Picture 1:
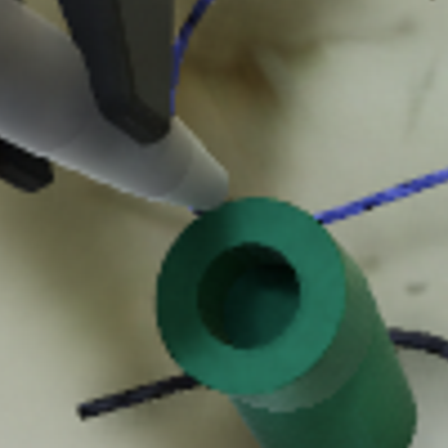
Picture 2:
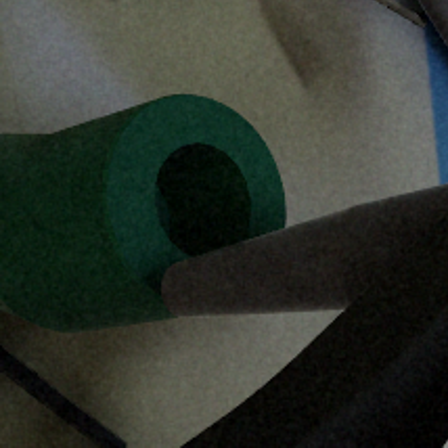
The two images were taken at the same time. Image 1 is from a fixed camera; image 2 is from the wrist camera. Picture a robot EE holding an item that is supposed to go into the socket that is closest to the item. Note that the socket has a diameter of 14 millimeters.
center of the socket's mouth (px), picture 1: x=247, y=296
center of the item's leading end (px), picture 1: x=207, y=187
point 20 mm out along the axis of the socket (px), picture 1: x=212, y=271
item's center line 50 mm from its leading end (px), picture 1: x=78, y=111
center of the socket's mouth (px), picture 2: x=205, y=200
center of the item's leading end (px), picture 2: x=181, y=290
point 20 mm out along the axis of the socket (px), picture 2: x=329, y=171
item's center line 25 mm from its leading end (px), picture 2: x=368, y=256
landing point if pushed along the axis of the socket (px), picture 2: x=145, y=296
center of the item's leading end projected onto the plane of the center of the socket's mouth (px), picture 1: x=218, y=197

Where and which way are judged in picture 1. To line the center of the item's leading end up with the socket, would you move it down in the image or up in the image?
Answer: down

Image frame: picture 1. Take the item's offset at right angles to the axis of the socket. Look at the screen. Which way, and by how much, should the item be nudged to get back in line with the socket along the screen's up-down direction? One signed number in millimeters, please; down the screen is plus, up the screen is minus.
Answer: +13.4 mm

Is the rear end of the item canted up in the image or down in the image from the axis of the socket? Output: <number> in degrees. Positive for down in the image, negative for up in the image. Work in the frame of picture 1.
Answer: +3

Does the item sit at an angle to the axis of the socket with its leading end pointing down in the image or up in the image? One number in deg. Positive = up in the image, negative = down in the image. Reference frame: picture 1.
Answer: +3

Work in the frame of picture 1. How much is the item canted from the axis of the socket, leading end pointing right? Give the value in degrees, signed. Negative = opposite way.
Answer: +1
